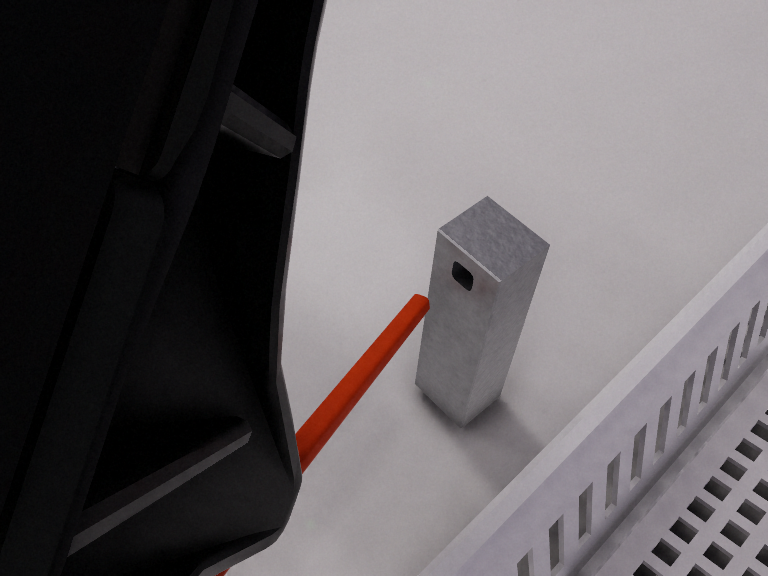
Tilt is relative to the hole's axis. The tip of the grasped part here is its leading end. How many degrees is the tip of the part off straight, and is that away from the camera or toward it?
9.6°, away from the camera

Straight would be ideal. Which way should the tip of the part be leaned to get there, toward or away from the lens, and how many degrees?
Toward the lens, 9.6°

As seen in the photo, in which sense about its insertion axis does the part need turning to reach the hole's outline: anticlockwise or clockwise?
clockwise

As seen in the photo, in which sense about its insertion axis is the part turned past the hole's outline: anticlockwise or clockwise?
anticlockwise

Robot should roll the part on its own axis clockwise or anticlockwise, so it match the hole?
clockwise

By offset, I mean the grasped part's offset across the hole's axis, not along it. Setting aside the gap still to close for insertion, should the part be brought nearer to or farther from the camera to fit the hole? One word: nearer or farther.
nearer

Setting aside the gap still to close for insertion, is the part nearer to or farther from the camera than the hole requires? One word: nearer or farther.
farther

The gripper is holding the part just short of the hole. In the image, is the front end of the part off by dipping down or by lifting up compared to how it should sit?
up

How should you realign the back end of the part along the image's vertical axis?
Tilt it up
